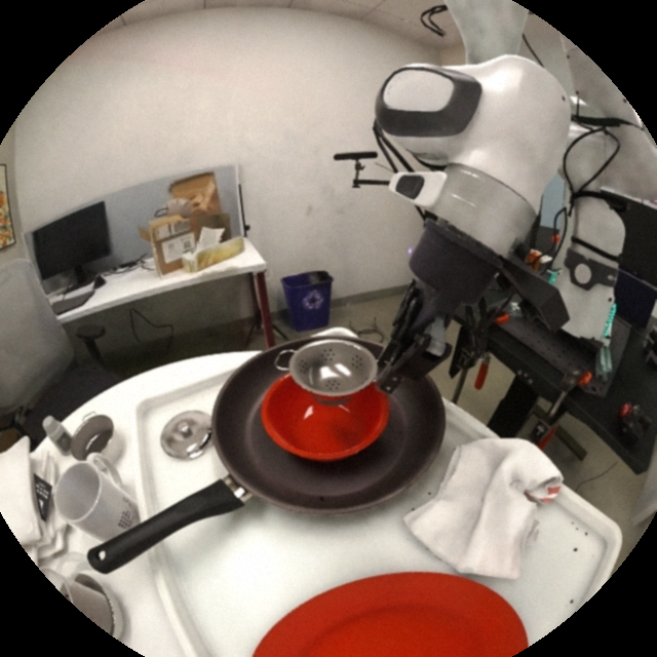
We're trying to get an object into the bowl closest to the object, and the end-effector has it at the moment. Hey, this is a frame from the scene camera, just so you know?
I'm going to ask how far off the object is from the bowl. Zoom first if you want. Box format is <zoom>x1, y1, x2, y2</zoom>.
<zoom>230, 270, 490, 530</zoom>
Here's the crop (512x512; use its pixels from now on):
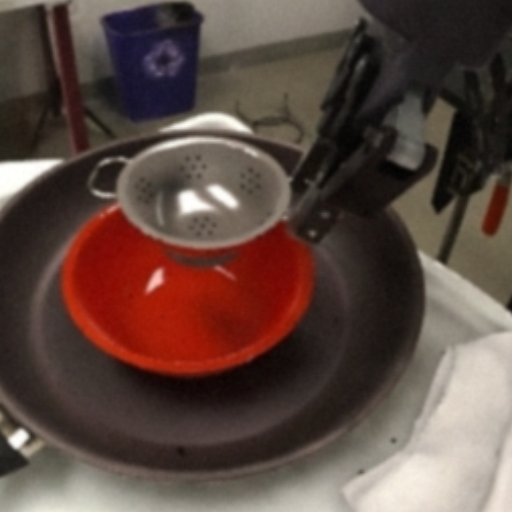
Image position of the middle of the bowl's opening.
(187, 262)
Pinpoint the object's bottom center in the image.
(202, 234)
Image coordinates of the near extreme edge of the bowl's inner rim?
(190, 365)
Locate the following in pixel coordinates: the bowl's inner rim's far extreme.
(185, 187)
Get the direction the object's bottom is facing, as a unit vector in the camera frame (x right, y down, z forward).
[0.00, 0.85, 0.52]
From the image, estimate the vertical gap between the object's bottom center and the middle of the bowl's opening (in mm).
19.7
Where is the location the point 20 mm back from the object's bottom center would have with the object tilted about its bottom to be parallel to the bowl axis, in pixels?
(201, 210)
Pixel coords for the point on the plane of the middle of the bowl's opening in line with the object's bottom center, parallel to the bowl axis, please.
(203, 255)
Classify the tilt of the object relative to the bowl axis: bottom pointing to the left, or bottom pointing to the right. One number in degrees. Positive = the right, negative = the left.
-2
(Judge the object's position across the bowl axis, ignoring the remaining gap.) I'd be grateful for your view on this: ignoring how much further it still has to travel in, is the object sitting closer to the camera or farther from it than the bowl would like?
farther
